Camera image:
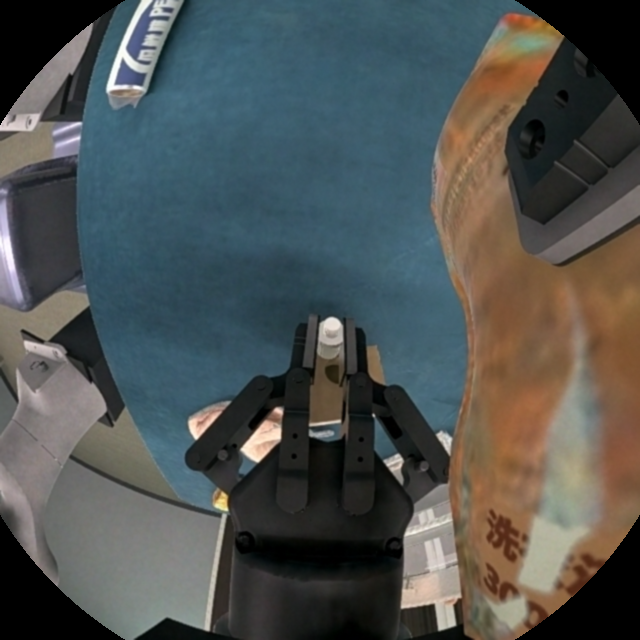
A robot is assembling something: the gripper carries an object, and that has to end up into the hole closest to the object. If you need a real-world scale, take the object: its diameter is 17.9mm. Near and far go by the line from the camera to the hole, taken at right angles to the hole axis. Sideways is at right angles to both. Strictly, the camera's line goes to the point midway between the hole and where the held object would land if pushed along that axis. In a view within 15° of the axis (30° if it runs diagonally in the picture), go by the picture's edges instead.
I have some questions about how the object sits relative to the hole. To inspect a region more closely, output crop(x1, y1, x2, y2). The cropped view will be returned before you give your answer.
crop(270, 310, 370, 410)
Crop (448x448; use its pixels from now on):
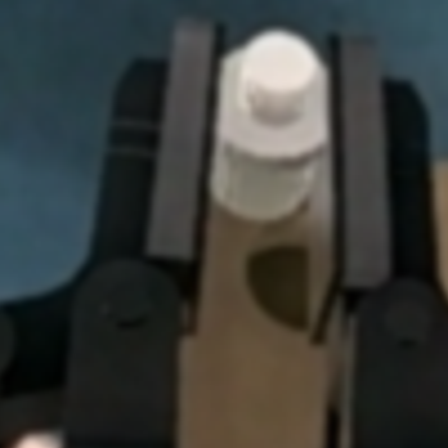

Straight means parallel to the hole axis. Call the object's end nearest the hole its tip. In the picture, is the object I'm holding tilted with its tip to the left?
No

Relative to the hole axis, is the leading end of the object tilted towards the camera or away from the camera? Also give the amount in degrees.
towards, 7°

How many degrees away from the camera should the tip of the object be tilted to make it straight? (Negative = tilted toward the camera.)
7°

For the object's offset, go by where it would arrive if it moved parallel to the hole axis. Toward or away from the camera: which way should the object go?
Toward the camera

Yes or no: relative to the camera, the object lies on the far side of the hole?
Yes

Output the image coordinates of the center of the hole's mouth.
[307, 271]

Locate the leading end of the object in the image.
[259, 177]

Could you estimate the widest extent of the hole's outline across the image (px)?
126 px

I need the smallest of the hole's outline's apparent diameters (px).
118 px

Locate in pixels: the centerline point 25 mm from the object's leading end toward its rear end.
[277, 75]

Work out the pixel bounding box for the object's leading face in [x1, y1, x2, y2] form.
[207, 134, 310, 223]

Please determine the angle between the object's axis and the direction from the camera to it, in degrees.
31°

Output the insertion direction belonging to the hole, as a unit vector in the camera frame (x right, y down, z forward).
[-0.13, 0.46, 0.88]

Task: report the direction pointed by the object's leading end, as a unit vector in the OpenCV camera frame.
[-0.07, 0.61, 0.79]

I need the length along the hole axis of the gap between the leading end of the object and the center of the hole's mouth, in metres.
0.0168 m

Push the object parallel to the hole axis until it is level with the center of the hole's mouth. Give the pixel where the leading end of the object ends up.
[242, 216]

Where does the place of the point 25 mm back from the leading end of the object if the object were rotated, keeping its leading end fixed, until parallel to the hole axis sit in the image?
[290, 105]
